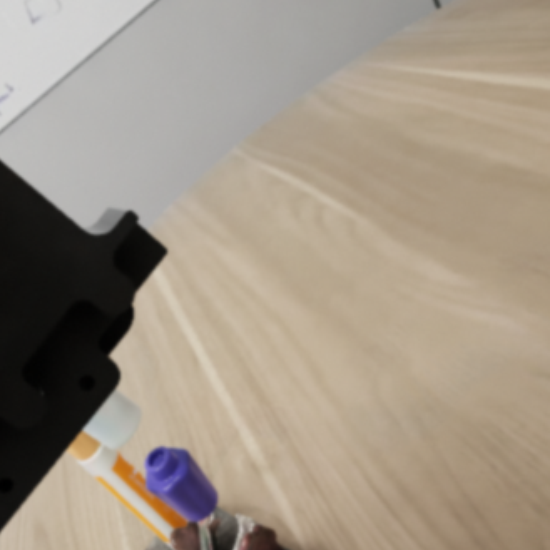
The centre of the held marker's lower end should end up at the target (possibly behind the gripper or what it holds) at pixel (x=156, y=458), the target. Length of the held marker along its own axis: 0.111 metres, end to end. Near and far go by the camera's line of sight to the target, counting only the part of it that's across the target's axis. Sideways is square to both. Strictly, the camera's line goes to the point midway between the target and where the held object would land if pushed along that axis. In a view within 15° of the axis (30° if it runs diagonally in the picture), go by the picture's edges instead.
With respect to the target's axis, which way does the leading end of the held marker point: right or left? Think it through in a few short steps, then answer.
Leading end at [123, 426]
10 mm back along its center line: [102, 411]
If it were straight, that would be at [106, 408]
The difference has a component of 5.1 px left
At about 3.03 px/mm, that's 5.1 / 3.03 = 1.7 mm
Its tail end leans asin(1.7 / 10) = 10° that way, so its leading end points right
=> right
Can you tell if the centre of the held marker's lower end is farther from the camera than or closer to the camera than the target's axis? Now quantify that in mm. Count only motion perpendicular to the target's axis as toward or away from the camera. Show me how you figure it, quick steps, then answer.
Leading end at [123, 426], target at [156, 458]
Gap along the axis ≈ 16.9 mm
Pushed straight on, it lands at [152, 455]
Its miss has a component of 5.3 px farther from the camera
Scale that way ≈ 1.79 px/mm
Offset = 5.3 / 1.79 = 3.0 mm
=> farther, 3.0 mm
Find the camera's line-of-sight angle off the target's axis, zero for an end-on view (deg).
52 deg
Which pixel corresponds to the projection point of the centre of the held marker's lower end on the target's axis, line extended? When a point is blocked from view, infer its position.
[127, 429]
